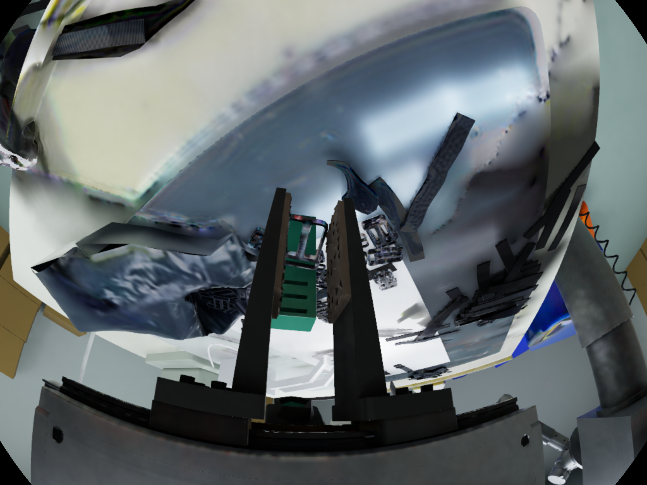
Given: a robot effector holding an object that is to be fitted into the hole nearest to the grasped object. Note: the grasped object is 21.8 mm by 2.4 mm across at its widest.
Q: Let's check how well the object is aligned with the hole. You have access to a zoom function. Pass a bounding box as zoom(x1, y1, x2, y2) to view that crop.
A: zoom(230, 200, 350, 320)
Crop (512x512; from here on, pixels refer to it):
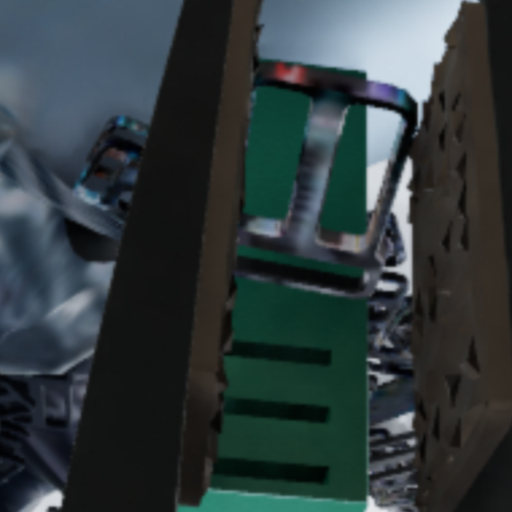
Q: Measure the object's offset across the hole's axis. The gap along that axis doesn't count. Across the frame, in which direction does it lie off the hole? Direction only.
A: right
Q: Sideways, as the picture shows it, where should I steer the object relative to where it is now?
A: Further left
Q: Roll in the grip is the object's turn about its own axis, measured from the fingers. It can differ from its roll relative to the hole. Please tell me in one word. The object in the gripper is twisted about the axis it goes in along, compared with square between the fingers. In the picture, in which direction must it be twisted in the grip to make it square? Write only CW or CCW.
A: CCW
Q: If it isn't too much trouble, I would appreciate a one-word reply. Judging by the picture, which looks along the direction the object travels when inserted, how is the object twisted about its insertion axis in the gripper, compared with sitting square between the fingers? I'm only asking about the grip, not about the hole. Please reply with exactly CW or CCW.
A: CW
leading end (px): (289, 280)
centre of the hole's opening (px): (257, 408)
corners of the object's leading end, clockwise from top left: (210, 257), (371, 288), (369, 303), (206, 272)
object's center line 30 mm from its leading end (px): (325, 117)
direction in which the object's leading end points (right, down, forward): [-0.20, 0.65, 0.73]
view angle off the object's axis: 37 degrees
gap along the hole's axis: 33.9 mm
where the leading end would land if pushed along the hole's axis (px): (263, 407)
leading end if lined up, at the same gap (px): (282, 281)
